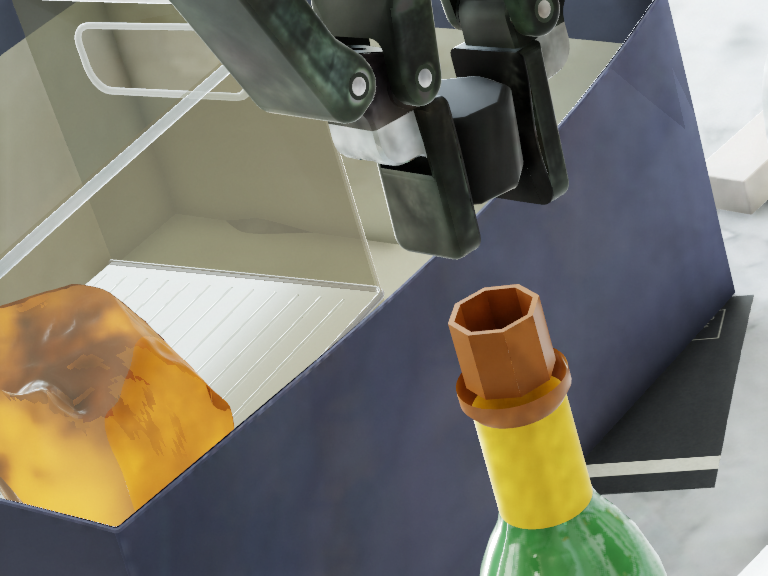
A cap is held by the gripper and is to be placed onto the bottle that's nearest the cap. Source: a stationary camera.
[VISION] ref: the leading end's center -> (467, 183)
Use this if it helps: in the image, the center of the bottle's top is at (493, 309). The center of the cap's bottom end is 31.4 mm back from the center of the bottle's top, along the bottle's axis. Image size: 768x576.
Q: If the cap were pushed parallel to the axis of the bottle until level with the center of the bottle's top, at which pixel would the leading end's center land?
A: (499, 299)
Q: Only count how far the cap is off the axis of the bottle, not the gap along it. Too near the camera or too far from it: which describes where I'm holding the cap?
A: Too far from it.
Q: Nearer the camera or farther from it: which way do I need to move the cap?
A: Nearer the camera.
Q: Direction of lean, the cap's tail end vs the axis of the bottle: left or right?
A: right
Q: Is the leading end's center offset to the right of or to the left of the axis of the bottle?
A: right
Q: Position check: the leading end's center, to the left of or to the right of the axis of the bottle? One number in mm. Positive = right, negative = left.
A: 2.0
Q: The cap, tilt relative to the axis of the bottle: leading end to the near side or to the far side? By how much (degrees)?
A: near side, 3 degrees
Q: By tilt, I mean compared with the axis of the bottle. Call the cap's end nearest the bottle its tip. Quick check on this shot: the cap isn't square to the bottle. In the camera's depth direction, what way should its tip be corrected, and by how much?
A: Away from the camera, 3°
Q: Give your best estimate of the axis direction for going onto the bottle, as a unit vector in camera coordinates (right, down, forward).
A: [0.25, 0.84, 0.49]
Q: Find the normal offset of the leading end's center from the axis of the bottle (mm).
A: 4.3 mm
